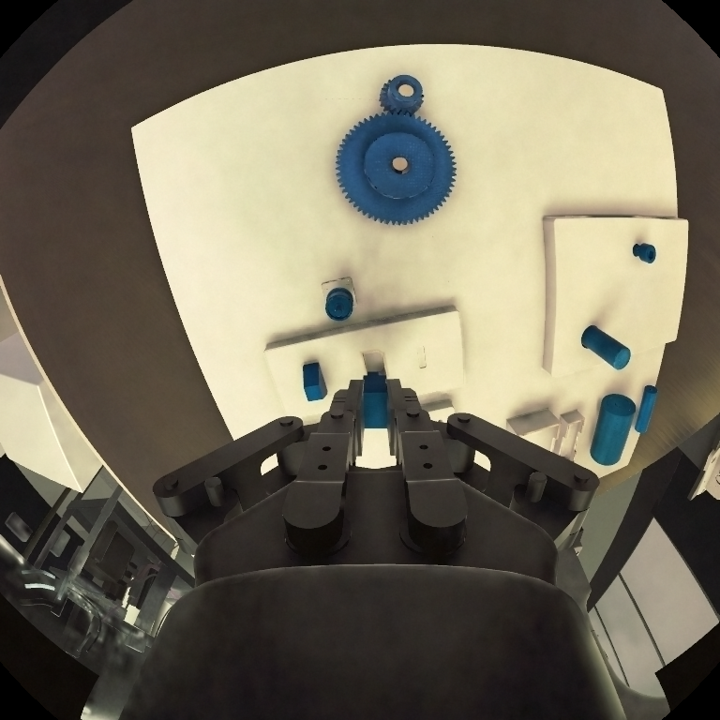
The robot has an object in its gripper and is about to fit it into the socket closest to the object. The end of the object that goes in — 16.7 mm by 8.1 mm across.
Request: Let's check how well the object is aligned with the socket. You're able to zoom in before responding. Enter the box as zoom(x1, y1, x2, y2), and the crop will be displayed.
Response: zoom(340, 320, 440, 420)
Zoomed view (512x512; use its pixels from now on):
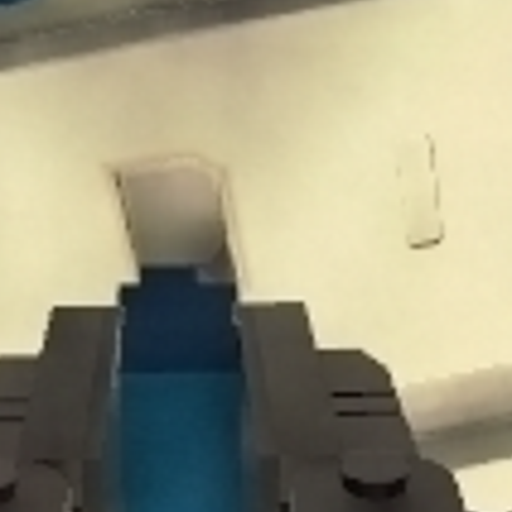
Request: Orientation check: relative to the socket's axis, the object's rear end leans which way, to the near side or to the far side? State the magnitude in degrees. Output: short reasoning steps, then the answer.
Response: Leading end at [179, 333]
20 mm back along its center line: [181, 435]
If it were straight, that would be at [196, 437]
The difference has a component of 4.8 px to the near side
At about 8.54 px/mm, that's 4.8 / 8.54 = 0.6 mm
Its rear end leans asin(0.6 / 20) = 2° that way, so its leading end points to the far side
Answer: Near side, 2 degrees
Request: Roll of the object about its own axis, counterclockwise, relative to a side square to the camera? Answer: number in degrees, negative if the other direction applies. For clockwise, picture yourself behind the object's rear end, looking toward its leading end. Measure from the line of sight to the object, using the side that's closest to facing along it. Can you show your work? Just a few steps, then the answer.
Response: Across its leading end, its midline runs from [141, 334] to [216, 332]
Square to the camera, that would run from [141, 334] to [216, 332]
So it's rolled about 0°
Answer: 0
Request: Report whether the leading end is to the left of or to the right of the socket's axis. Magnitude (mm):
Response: Left, 1.9 mm
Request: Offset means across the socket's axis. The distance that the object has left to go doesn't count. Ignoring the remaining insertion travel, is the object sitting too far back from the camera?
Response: Yes.
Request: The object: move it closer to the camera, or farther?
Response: Closer
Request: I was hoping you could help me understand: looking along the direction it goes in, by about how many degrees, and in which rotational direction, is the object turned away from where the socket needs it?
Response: 10° clockwise
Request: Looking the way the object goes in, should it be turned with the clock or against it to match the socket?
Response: Against it
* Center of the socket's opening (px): [179, 238]
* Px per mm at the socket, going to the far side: 7.7
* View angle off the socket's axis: 28 degrees
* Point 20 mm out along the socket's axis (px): [196, 324]
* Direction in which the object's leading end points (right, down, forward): [0.03, -0.42, 0.91]
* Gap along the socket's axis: 17.3 mm
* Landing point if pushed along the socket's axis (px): [166, 258]
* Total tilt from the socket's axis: 4 degrees
